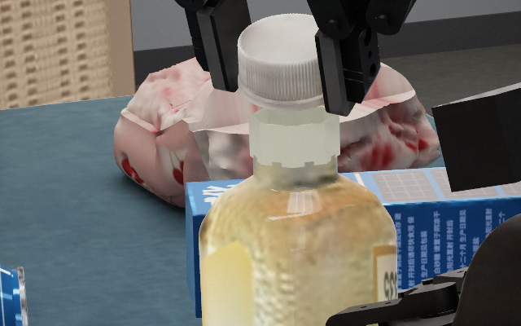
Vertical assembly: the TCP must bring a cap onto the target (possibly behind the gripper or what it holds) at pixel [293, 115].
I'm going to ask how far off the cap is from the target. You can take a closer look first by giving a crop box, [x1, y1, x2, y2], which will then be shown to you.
[210, 0, 360, 150]
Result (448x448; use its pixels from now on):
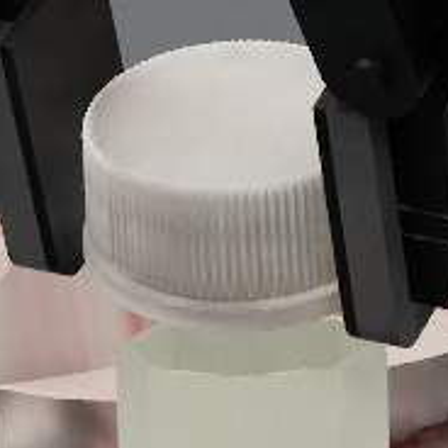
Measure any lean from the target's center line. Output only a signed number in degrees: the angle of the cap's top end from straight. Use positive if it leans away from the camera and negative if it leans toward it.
-18
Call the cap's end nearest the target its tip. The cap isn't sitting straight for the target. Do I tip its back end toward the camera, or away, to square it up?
Away
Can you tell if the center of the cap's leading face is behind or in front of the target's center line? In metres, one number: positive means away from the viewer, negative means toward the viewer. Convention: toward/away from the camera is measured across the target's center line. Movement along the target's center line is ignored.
-0.0003
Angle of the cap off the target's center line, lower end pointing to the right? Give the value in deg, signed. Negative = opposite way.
1
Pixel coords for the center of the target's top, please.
(248, 343)
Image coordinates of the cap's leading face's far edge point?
(240, 165)
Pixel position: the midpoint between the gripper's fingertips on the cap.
(237, 219)
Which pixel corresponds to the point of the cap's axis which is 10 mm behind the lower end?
(240, 173)
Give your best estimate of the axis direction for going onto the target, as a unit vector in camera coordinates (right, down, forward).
[0.04, 0.96, 0.28]
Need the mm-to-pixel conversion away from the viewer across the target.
2.2
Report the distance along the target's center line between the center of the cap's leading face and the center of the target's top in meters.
0.0115 m
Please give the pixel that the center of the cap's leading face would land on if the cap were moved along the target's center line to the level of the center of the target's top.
(248, 344)
